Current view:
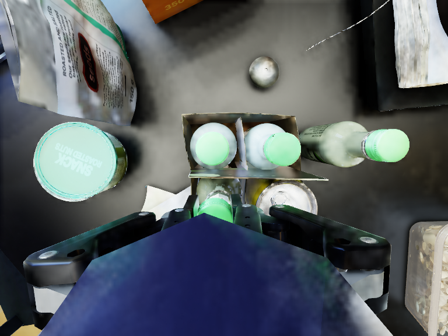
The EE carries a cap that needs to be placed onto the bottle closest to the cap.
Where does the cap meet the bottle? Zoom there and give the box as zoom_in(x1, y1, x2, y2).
zoom_in(170, 170, 270, 270)
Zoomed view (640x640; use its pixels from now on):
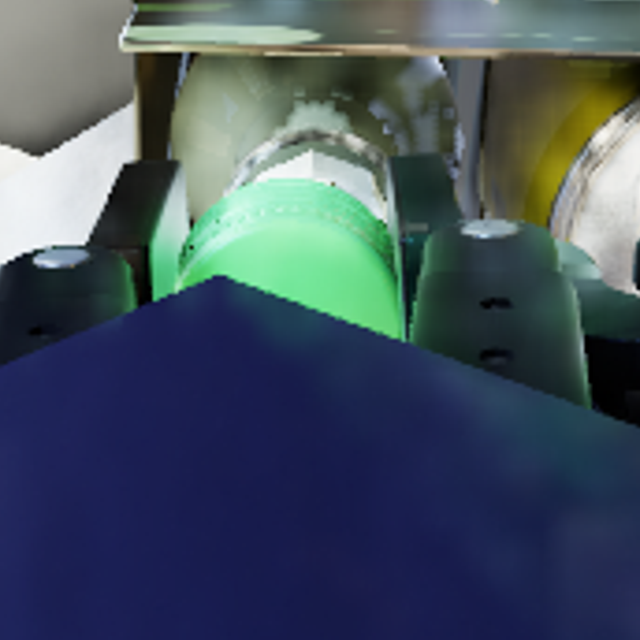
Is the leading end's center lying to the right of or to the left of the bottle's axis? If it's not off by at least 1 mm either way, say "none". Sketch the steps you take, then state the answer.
Leading end at (289, 286), bottle at (316, 257)
Gap along the axis ≈ 12.8 mm
Pushed straight on, it lands at (291, 254)
Its miss has a component of 24.7 px to the left
Scale that way ≈ 8.28 px/mm
Offset = 24.7 / 8.28 = 3.0 mm
Answer: Left
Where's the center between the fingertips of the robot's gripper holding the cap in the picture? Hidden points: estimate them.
(289, 251)
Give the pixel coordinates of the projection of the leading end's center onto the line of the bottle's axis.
(316, 289)
